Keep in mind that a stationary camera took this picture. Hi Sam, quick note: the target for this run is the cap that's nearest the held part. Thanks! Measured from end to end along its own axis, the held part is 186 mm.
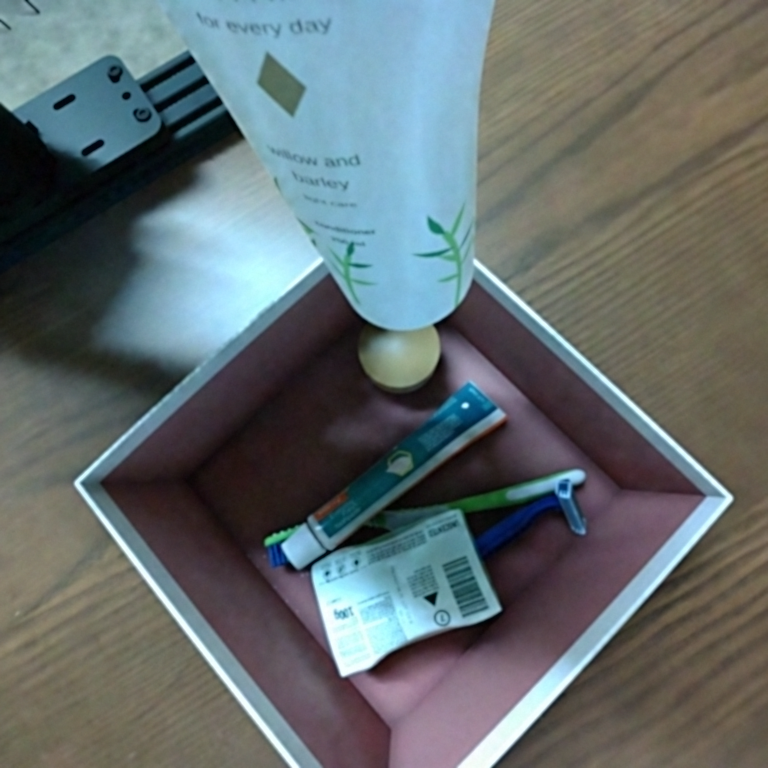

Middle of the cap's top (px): [398, 347]
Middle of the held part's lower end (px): [407, 271]
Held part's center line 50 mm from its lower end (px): [375, 178]
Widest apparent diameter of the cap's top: 83 px
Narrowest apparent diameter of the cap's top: 79 px
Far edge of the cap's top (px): [397, 307]
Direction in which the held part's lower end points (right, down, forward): [0.22, 0.28, 0.93]
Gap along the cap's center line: 94.8 mm
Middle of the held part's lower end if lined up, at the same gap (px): [394, 280]
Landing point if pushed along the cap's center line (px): [407, 340]
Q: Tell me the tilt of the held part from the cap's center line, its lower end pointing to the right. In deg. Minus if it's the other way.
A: 10
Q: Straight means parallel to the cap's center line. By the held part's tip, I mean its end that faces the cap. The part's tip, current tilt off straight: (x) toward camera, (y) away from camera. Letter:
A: x
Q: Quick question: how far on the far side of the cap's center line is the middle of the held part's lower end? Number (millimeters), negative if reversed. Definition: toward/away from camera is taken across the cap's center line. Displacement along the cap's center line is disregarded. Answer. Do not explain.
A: 3.6
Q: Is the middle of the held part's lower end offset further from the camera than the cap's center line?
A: Yes
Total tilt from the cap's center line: 12°
